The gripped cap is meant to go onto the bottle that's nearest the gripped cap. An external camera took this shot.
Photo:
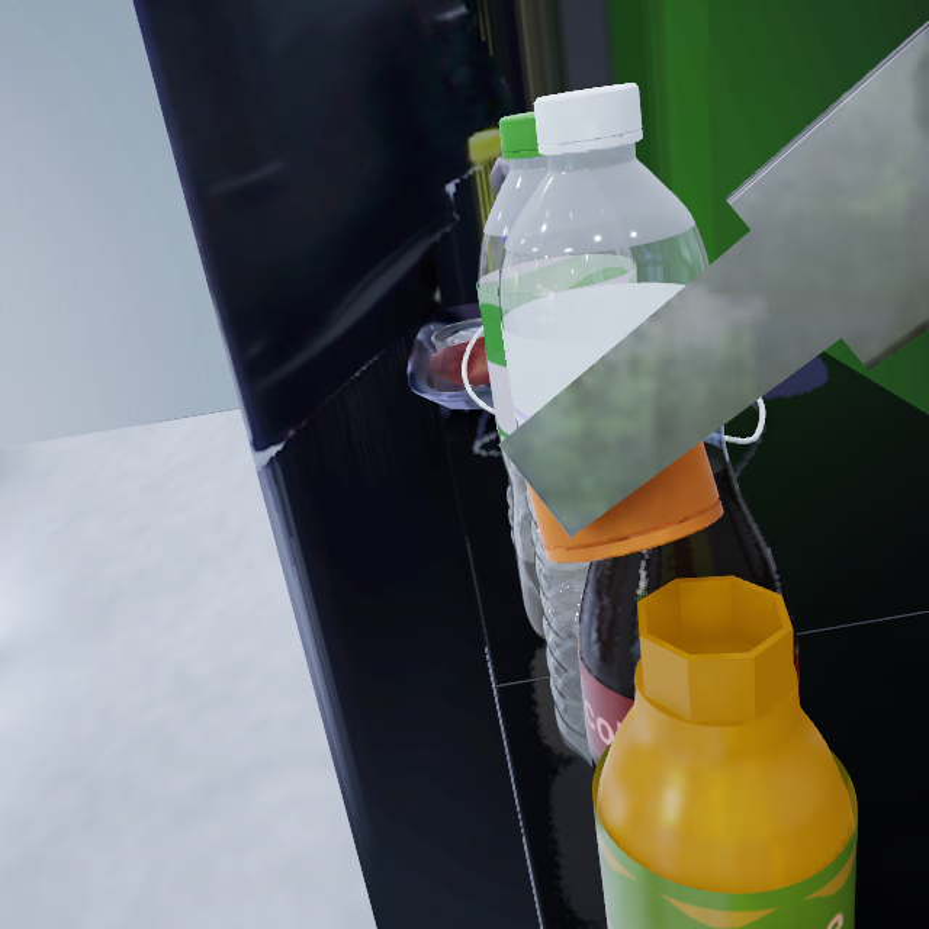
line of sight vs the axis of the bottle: 56.2°
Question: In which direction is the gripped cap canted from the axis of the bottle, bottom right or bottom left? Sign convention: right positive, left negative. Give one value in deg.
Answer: 11.8
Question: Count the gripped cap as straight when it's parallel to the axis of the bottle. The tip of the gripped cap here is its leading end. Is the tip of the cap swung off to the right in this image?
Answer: Yes.
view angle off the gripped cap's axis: 80.4°
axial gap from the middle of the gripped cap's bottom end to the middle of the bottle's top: 11.3 mm
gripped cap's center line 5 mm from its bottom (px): [626, 510]
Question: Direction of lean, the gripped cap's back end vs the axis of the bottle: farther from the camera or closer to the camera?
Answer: farther
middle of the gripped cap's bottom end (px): [634, 536]
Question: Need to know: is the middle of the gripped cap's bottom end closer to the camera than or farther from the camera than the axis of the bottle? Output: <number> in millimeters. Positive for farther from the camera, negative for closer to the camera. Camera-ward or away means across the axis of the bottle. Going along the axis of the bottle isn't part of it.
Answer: 8.8
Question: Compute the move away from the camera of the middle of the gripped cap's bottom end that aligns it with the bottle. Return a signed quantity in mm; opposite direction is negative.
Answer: -8.8
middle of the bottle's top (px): [711, 614]
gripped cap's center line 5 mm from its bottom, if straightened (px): [632, 512]
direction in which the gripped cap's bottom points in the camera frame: [0.28, 0.96, 0.04]
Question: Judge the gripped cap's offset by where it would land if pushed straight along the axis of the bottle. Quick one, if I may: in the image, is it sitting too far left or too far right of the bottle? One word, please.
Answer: left
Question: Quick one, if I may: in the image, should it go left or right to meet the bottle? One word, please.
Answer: right
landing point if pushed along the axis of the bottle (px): [638, 590]
